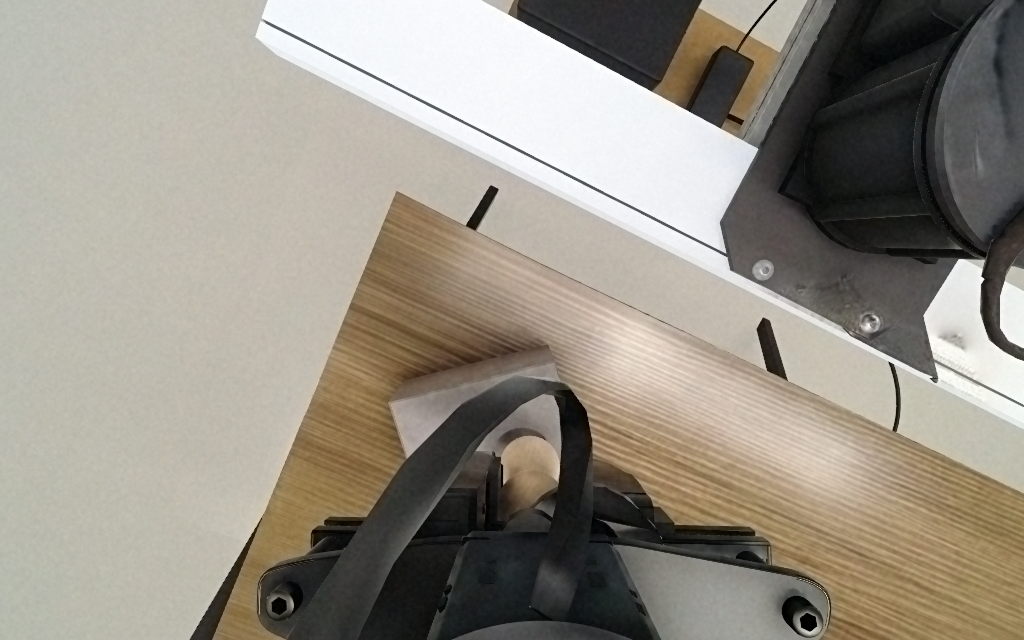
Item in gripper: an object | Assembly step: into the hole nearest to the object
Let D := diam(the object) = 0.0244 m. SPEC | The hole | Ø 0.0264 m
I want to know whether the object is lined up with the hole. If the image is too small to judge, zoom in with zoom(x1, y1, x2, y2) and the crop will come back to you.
zoom(410, 360, 690, 640)
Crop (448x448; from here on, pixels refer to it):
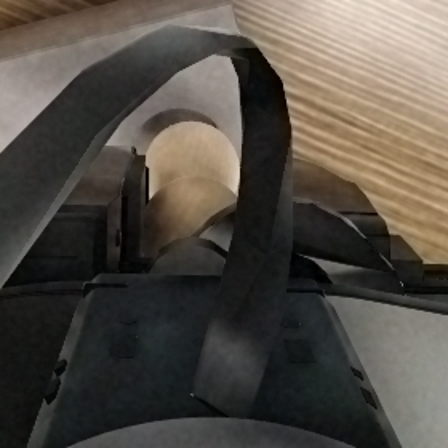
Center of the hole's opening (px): (179, 153)
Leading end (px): (191, 170)
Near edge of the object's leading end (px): (186, 121)
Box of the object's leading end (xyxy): [143, 121, 239, 220]
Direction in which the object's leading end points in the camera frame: [0.03, 0.10, 0.99]
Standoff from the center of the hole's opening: 16.6 mm
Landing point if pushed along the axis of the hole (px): (187, 140)
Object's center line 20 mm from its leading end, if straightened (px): (196, 214)
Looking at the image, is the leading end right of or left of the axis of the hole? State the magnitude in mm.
2.8 mm right
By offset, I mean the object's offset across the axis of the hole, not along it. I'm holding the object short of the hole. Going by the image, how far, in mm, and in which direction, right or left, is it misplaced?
2.8 mm, right
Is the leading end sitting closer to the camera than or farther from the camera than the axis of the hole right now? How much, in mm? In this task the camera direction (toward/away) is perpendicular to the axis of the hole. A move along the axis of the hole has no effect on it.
3.6 mm closer
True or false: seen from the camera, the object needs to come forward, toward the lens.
False
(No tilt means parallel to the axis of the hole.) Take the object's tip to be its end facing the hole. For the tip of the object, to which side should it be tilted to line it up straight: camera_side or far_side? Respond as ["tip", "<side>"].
["tip", "camera_side"]
